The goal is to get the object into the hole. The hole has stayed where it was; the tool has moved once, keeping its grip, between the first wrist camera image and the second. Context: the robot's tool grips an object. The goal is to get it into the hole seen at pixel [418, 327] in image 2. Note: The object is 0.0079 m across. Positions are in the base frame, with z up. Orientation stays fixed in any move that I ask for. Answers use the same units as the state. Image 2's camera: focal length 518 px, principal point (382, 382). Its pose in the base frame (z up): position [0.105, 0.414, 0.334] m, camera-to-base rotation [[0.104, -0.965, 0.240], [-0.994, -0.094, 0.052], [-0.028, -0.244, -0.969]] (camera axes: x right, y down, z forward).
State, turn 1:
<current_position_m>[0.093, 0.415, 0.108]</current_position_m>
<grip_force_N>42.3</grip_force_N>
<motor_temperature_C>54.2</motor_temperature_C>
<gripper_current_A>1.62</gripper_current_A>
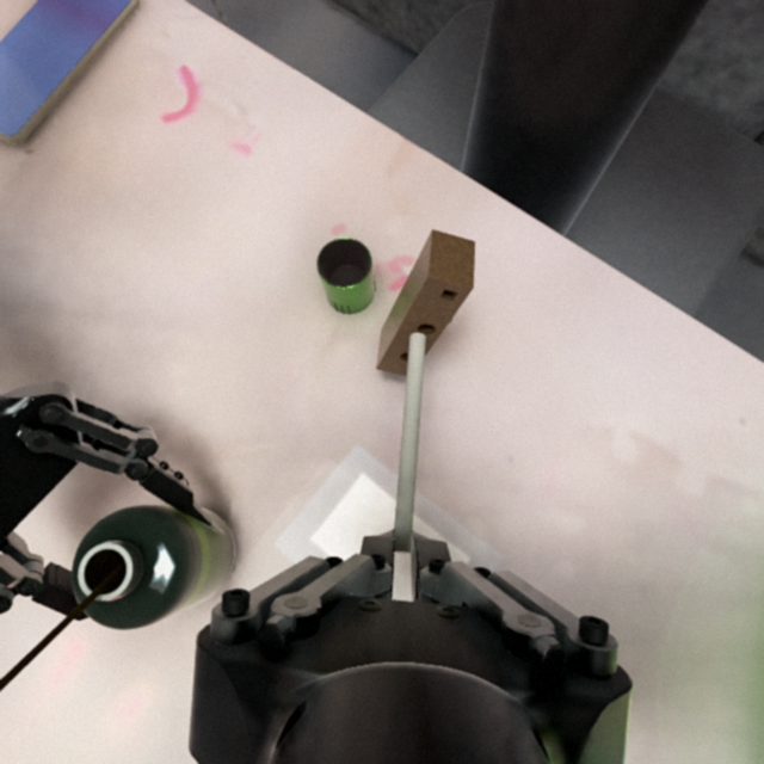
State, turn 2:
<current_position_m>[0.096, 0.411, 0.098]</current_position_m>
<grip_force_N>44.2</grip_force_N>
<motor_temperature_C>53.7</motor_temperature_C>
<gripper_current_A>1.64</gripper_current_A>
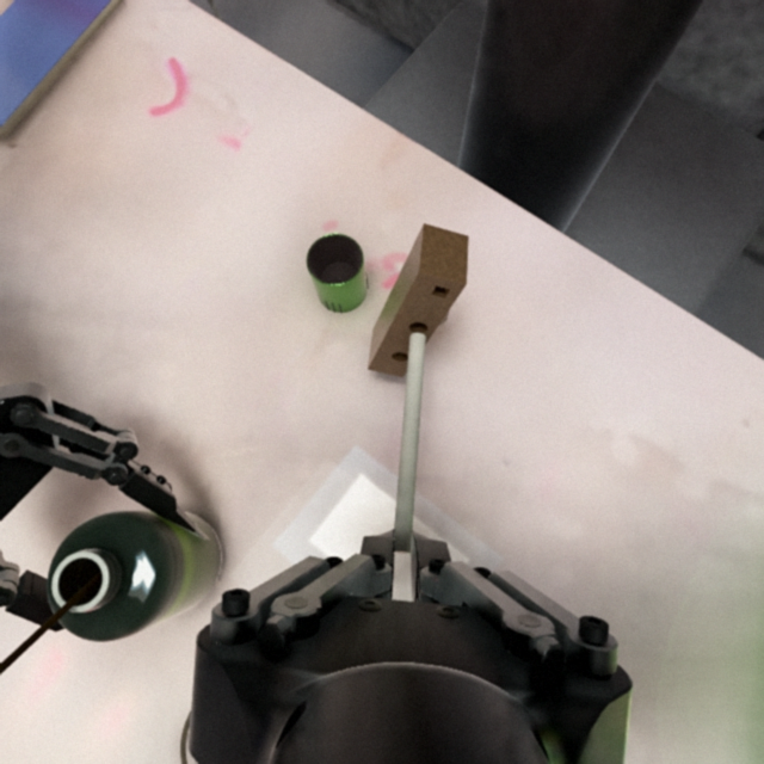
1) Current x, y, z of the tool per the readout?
[0.096, 0.411, 0.098]
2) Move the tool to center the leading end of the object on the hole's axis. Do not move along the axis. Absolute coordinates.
[0.095, 0.411, 0.095]
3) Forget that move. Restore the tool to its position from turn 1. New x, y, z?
[0.093, 0.415, 0.108]
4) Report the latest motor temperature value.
53.7 C
